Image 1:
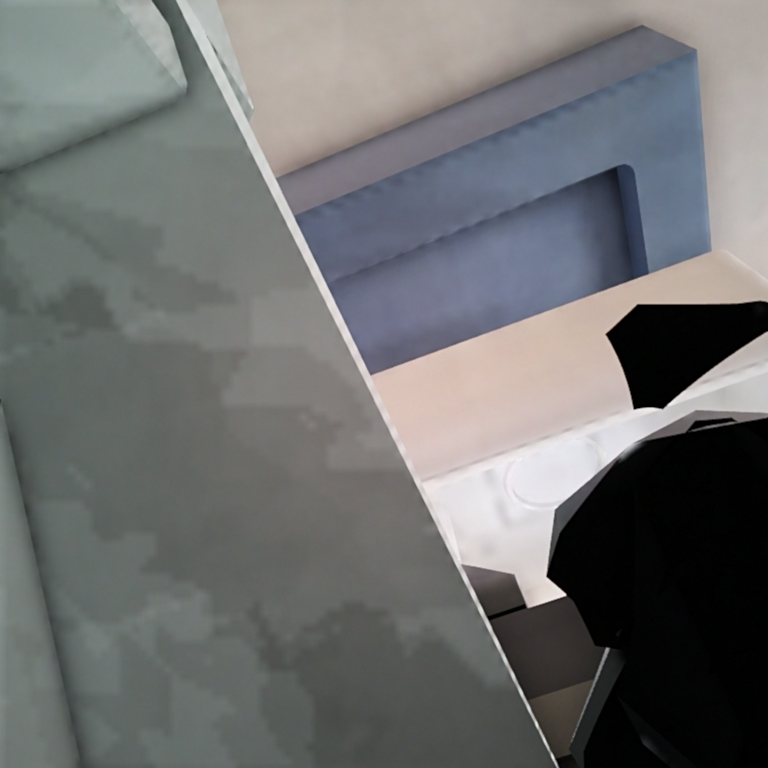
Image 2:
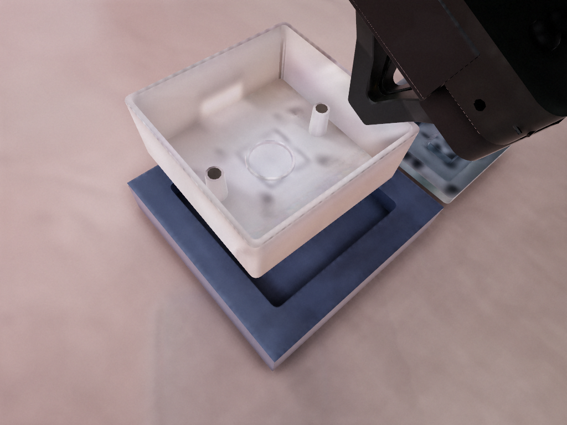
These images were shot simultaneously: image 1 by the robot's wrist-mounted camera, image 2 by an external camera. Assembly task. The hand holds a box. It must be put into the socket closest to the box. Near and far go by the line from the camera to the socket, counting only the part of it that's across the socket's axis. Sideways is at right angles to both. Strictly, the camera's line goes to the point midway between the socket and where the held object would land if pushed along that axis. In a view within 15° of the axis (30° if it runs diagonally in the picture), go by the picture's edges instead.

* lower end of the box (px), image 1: [551, 465]
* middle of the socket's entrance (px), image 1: [488, 383]
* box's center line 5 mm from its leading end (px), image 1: [559, 481]
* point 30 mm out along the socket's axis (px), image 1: [524, 463]
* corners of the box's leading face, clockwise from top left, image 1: [309, 395], [728, 242], [735, 519], [428, 621]
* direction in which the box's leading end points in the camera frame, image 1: [-0.15, -0.59, 0.79]
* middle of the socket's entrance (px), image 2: [284, 195]
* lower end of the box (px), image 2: [270, 162]
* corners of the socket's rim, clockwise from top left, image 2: [168, 186], [290, 111], [398, 205], [276, 309]
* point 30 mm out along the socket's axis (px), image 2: [288, 161]
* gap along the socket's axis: 28.1 mm
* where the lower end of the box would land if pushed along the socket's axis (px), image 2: [268, 194]
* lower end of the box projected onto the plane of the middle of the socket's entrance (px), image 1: [516, 391]
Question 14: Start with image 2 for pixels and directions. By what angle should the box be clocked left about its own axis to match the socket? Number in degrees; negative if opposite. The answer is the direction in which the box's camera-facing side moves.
-2
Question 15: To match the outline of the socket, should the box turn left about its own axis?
no
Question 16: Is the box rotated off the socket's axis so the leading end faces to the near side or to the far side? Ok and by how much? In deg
0°
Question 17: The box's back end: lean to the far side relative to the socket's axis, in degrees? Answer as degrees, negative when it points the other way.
0
